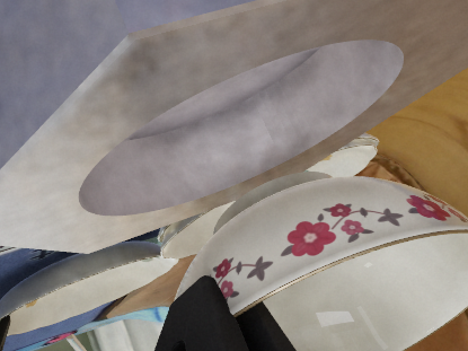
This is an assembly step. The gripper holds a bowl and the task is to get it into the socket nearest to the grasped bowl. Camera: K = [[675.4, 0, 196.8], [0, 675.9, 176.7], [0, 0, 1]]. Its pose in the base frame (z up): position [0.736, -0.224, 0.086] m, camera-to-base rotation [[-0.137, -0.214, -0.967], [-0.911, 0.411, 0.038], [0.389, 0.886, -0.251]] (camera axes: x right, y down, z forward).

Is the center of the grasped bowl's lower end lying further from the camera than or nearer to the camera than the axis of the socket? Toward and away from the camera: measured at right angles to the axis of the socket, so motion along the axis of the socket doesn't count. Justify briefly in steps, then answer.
Leading end at [276, 214], socket at [242, 140]
Gap along the axis ≈ 14.9 mm
Pushed straight in, it lands at [255, 167]
Its miss has a component of 29.7 px further from the camera
Scale that way ≈ 0.94 px/mm
Offset = 29.7 / 0.94 = 31.6 mm
Answer: Further
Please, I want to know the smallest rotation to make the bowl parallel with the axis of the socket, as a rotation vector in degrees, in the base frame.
[0, -18, 0]
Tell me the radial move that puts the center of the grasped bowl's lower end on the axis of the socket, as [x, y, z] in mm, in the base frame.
[31.5, 1.4, 0.0]
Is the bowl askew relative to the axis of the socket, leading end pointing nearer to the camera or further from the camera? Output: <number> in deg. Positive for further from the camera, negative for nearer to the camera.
18
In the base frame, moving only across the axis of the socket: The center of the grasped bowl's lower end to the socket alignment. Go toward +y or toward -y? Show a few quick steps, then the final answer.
Move to the right ≈ 0.1 mm, along [0.05, -1.00, 0.00]
Move further from the camera ≈ -31.6 mm, along [-1.00, -0.05, 0.00]
y: 0.1 × -1.0 + -31.6 × -0.05 = 1.5 mm
Answer: +y
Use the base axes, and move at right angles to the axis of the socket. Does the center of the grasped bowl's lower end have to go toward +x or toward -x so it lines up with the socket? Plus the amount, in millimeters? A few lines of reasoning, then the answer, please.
Move to the right ≈ 0.1 mm, along [0.05, -1.00, 0.00]
Move further from the camera ≈ -31.6 mm, along [-1.00, -0.05, 0.00]
x: 0.1 × 0.05 + -31.6 × -1.0 = 31.6 mm
Answer: 31.6 mm +x
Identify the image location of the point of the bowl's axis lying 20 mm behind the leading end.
[306, 275]
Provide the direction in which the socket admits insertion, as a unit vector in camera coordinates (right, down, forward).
[-0.39, -0.89, 0.25]
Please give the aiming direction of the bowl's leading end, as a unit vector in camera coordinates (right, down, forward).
[-0.33, -0.77, 0.54]
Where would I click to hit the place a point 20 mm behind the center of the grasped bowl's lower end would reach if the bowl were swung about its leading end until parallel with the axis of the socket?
[307, 280]
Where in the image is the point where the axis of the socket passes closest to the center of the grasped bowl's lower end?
[268, 195]
